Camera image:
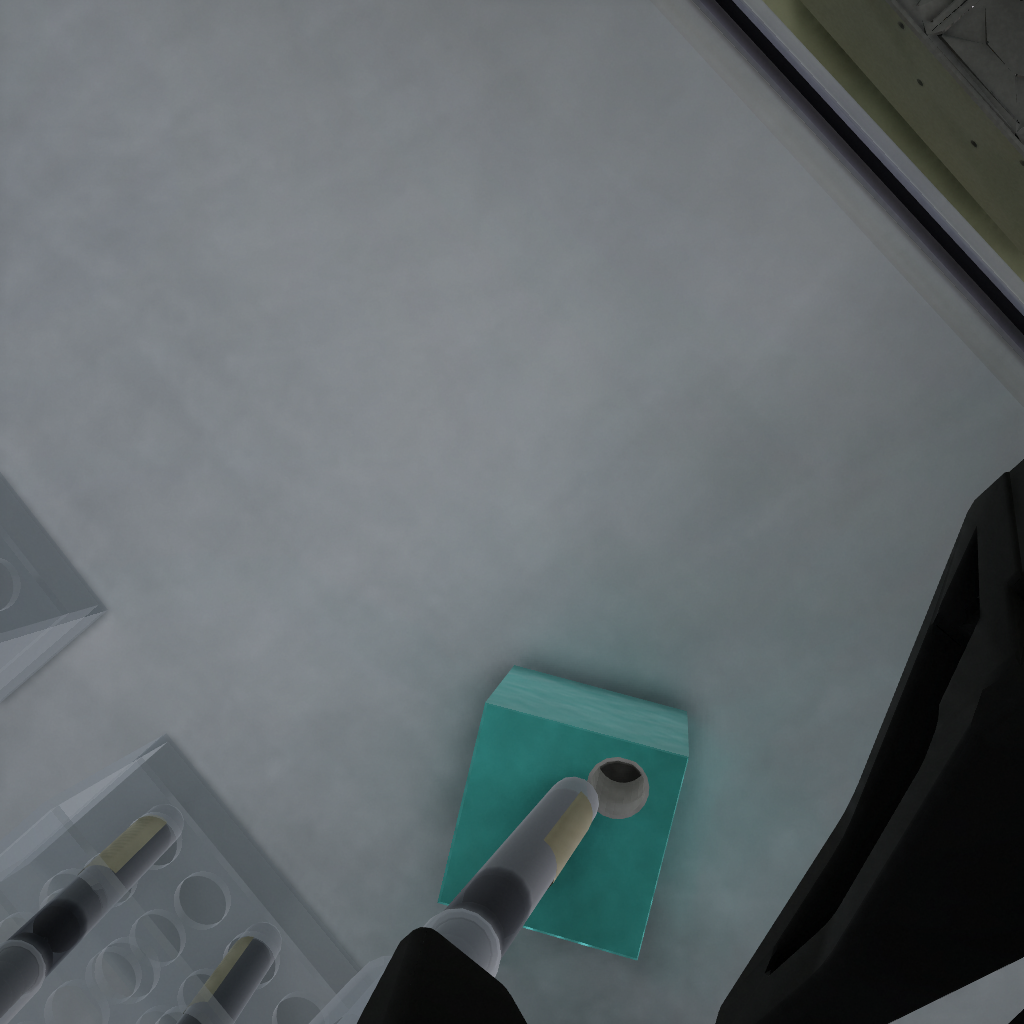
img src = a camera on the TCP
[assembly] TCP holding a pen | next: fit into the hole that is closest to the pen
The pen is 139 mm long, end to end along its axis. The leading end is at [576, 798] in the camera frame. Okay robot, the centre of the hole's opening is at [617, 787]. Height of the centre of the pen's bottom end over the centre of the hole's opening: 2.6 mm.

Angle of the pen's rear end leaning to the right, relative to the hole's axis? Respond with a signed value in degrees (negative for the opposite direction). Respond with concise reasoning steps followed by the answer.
Leading end at [576, 798]
50 mm back along its center line: [516, 876]
If it were straight, that would be at [549, 890]
The difference has a component of 35.4 px to the left
At about 6.62 px/mm, that's 35.4 / 6.62 = 5.3 mm
Its rear end leans asin(5.3 / 50) = 6° that way, so its leading end points to the right
Answer: -6
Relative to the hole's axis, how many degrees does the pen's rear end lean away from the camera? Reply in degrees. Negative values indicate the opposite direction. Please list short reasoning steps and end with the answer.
Leading end at [576, 798]
50 mm back along its center line: [516, 876]
If it were straight, that would be at [549, 890]
The difference has a component of 3.7 px nearer to the camera
At about 6.43 px/mm, that's 3.7 / 6.43 = 0.6 mm
Its rear end leans asin(0.6 / 50) = 1° that way, so its leading end points further from the camera
Answer: -1
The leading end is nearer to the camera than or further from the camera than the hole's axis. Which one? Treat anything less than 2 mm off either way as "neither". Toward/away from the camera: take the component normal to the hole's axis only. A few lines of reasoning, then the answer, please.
Leading end at [576, 798], hole at [617, 787]
Gap along the axis ≈ 2.6 mm
Pushed straight in, it lands at [577, 794]
Its miss has a component of 17.3 px further from the camera
Scale that way ≈ 5.07 px/mm
Offset = 17.3 / 5.07 = 3.4 mm
Answer: Further
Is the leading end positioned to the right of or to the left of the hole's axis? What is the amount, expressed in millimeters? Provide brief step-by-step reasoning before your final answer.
Leading end at [576, 798], hole at [617, 787]
Gap along the axis ≈ 2.6 mm
Pushed straight in, it lands at [577, 794]
Its miss has a component of 36.8 px to the left
Scale that way ≈ 5.21 px/mm
Offset = 36.8 / 5.21 = 7.1 mm
Answer: 7.1 mm left
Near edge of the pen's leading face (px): [581, 776]
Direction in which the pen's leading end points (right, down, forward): [0.23, -0.01, 0.97]
